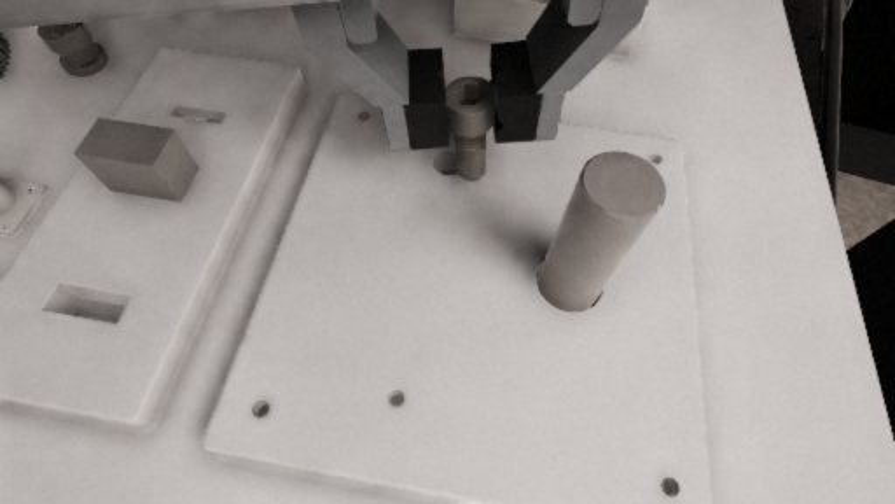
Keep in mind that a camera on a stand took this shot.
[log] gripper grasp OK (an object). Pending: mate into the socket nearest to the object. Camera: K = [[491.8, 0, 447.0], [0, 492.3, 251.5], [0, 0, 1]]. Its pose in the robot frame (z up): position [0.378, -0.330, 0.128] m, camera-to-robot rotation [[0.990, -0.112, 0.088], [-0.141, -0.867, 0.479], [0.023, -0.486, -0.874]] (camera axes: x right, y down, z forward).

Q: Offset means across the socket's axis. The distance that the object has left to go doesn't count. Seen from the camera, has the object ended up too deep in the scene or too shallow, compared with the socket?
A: Too shallow

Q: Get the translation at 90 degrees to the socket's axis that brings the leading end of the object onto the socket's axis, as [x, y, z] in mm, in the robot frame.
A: [-5.7, 5.9, 0.0]

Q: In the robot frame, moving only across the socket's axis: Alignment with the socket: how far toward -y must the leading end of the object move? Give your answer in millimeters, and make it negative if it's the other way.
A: -5.9

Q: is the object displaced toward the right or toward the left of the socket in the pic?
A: toward the right

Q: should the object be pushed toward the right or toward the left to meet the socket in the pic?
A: toward the left

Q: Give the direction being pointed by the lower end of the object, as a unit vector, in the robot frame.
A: [0.07, -0.01, -1.00]

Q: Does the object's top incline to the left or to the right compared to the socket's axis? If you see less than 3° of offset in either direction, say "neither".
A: left

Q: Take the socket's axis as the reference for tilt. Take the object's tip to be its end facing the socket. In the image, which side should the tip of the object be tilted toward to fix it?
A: Left

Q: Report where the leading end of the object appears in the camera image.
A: (471, 170)

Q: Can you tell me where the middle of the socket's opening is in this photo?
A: (448, 162)

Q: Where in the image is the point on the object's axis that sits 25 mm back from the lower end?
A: (470, 105)

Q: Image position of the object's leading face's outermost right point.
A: (485, 170)

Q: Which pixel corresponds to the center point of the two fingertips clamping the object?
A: (470, 130)

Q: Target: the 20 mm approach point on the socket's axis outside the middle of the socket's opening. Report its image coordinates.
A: (449, 113)

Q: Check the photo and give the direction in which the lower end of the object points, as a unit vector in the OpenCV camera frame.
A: [0.05, 0.49, 0.87]

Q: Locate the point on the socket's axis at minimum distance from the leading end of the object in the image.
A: (448, 156)

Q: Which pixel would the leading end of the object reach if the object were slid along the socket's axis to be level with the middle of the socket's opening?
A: (470, 177)

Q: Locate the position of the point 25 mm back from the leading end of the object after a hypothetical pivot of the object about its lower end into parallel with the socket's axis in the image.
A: (477, 105)
